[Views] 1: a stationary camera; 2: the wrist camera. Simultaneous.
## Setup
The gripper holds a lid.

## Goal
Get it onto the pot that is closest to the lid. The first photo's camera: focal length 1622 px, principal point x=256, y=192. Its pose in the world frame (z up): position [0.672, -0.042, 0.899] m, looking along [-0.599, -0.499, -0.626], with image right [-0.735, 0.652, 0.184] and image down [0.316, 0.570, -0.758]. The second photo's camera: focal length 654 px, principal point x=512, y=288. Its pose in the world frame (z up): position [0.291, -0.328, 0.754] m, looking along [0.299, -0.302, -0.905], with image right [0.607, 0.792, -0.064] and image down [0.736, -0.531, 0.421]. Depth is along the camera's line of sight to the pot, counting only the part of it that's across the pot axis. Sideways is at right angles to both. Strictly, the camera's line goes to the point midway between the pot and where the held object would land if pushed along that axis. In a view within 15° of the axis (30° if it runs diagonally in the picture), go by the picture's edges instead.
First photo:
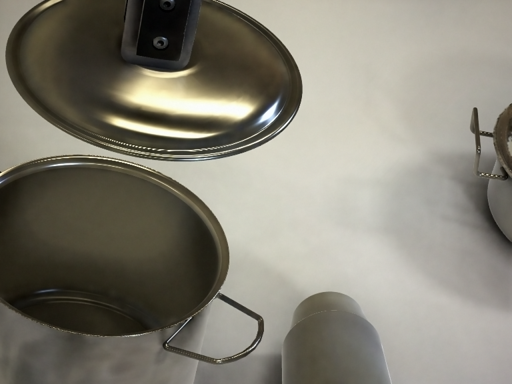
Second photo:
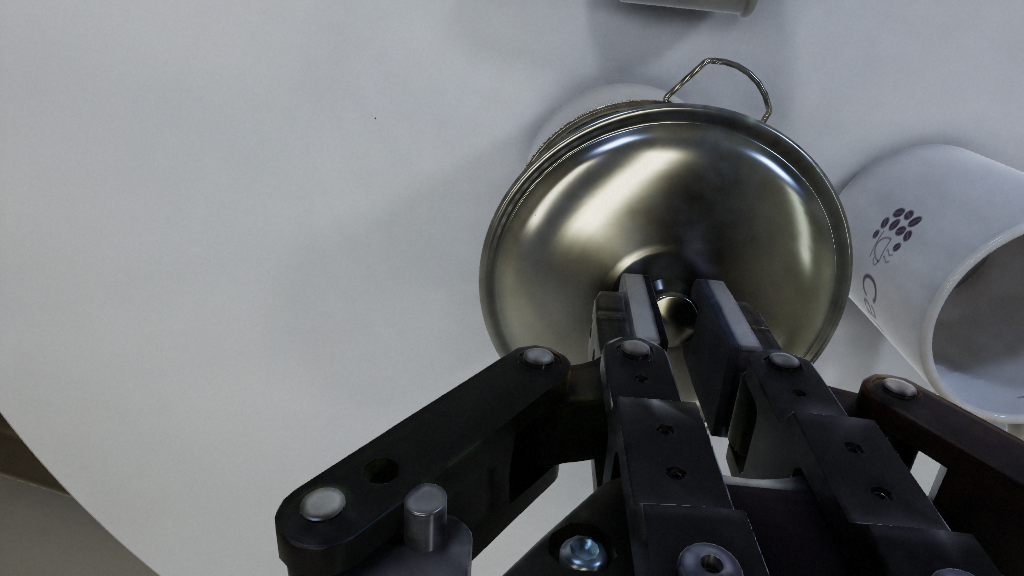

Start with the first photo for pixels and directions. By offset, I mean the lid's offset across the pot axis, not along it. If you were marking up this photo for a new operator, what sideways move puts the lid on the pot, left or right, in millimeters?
Left, 9.8 mm

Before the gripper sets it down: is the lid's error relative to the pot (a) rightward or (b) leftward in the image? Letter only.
a

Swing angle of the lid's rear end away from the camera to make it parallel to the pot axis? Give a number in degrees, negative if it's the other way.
0

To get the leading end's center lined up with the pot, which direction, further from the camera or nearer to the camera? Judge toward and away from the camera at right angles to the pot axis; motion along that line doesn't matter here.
Nearer
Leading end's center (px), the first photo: x=155, y=67
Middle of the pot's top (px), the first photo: x=96, y=240
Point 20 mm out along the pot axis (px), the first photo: x=103, y=197
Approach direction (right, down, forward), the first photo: [-0.18, 0.76, 0.63]
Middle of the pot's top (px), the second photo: x=634, y=229
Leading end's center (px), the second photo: x=660, y=289
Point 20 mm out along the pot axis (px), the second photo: x=641, y=248
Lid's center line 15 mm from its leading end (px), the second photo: x=668, y=315
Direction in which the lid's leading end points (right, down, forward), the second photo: [0.07, -0.43, 0.90]
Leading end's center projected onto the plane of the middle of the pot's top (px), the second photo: x=631, y=203
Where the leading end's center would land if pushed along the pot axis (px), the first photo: x=124, y=238

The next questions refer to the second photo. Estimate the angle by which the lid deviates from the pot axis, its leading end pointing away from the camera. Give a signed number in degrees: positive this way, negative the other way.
0

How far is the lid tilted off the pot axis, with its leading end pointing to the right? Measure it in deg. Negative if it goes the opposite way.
+1
